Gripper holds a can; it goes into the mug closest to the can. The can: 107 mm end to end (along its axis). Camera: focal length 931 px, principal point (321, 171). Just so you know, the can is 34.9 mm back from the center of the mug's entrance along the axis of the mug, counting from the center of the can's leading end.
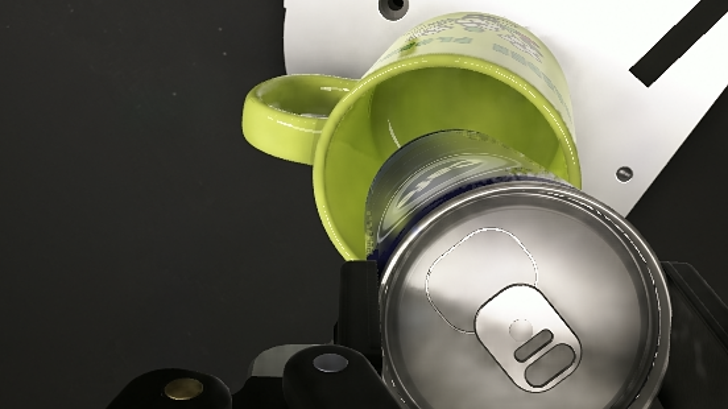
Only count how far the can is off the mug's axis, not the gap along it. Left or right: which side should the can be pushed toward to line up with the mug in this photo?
left

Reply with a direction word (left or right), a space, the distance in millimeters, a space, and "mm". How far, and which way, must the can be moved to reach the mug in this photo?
left 6 mm
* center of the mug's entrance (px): (442, 187)

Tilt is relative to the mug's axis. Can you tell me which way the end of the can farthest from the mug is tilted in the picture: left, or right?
Right

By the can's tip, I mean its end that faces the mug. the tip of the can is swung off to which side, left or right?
left
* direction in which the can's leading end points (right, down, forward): [0.03, -0.13, 0.99]
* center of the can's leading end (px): (453, 217)
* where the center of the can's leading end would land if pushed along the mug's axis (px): (464, 177)

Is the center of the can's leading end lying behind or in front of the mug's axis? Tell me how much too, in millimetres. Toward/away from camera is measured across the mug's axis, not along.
in front, 5 mm

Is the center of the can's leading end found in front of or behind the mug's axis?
in front
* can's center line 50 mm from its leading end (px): (477, 257)
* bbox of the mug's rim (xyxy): [322, 66, 569, 300]

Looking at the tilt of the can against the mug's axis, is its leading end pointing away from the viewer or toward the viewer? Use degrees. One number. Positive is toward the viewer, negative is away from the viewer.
-14

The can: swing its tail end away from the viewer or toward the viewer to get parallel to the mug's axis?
away
